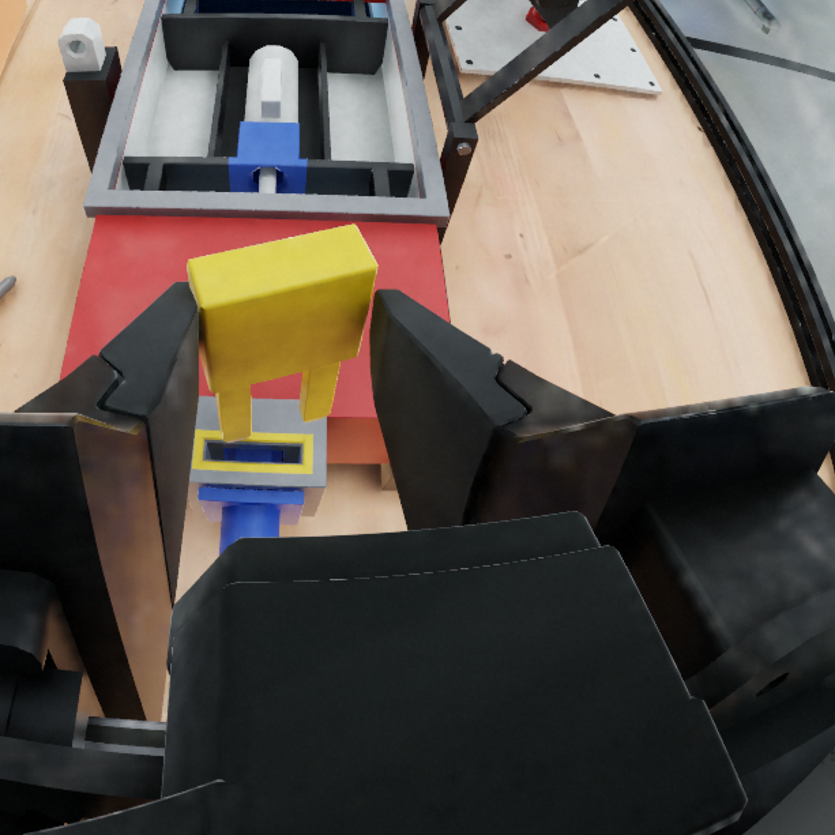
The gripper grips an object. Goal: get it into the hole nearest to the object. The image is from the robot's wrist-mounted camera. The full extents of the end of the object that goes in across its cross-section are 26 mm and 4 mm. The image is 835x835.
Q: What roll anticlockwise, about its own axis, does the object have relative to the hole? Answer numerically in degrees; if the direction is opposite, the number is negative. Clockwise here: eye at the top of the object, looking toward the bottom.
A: 18.8
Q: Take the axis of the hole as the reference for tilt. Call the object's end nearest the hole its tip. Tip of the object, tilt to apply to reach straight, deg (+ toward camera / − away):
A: -7.1°
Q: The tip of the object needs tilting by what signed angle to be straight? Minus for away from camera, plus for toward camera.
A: -7.1°
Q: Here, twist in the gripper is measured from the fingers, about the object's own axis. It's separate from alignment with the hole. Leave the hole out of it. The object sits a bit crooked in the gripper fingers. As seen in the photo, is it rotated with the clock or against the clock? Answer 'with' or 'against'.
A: against
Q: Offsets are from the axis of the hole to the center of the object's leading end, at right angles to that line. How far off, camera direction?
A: 3.0 mm too close to the camera.
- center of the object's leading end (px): (275, 428)
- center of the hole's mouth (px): (253, 452)
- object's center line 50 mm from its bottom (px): (281, 302)
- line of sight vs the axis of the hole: 16.6°
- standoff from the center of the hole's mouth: 30.0 mm
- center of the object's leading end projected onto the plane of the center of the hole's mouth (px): (273, 461)
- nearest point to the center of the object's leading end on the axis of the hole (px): (250, 417)
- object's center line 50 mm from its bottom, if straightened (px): (278, 333)
